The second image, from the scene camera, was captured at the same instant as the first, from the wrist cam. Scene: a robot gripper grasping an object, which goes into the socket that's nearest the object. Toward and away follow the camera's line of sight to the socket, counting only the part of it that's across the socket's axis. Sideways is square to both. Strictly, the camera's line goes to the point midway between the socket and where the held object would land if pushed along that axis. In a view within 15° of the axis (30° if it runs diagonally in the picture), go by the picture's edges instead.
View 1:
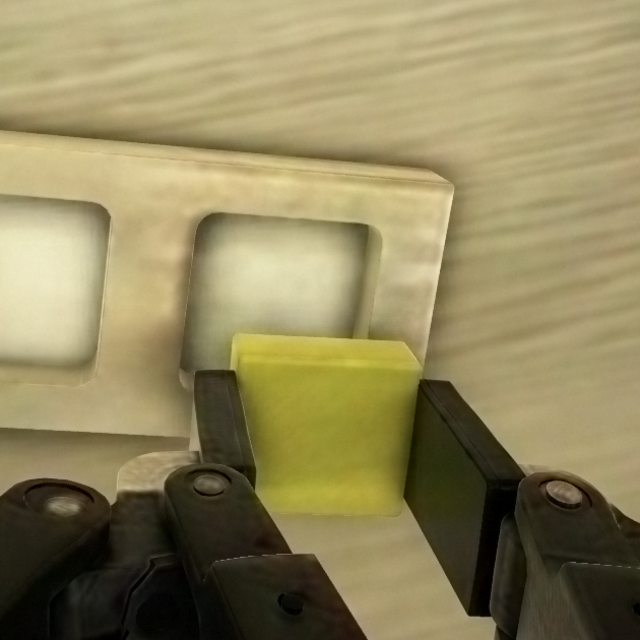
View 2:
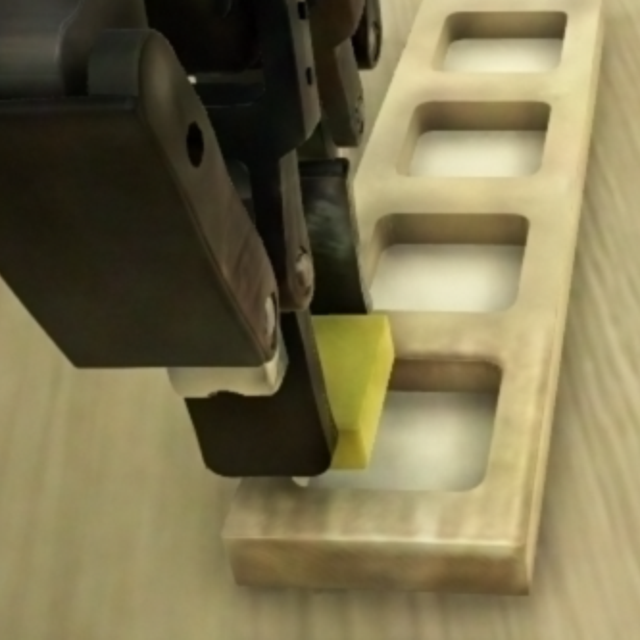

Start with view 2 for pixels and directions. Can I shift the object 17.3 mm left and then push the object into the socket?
No. That move goes the wrong way. Turn the object 2° clockwise, as seen from its tail end. Shift the object 17.3 mm right. Then guide it straight in.
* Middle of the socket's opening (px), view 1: [280, 310]
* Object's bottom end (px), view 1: [311, 410]
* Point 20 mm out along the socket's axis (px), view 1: [302, 352]
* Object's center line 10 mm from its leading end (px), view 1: [322, 437]
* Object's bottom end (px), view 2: [304, 412]
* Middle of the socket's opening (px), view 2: [401, 420]
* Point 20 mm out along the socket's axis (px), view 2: [387, 341]
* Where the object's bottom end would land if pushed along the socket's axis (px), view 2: [311, 441]
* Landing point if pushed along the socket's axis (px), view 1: [302, 392]
